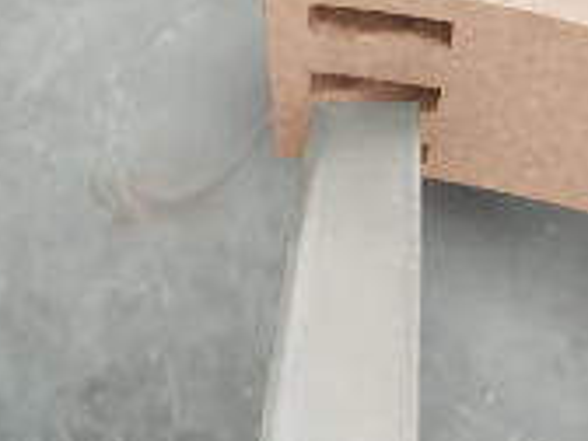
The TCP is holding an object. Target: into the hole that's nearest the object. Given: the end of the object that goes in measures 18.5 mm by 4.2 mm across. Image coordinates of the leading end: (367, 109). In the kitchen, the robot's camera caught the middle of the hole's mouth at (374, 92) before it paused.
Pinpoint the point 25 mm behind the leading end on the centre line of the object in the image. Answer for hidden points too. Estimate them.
(356, 235)

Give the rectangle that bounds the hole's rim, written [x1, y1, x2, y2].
[309, 71, 441, 115]

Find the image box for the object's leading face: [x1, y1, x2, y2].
[312, 101, 421, 118]

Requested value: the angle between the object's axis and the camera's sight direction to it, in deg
48.7

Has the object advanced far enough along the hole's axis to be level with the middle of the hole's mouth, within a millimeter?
no

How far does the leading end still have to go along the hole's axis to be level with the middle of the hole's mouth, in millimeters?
6.8 mm

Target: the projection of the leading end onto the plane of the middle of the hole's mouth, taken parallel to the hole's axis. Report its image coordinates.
(372, 81)

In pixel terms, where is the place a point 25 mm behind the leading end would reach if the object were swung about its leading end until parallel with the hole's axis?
(343, 232)

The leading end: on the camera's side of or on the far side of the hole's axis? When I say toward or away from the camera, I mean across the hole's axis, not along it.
camera's side

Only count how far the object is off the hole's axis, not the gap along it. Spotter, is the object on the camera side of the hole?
Yes

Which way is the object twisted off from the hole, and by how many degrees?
Counterclockwise, 9.5°

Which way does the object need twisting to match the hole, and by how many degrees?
Clockwise, 9.5°

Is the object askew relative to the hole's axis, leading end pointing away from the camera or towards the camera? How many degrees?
0.8 deg towards
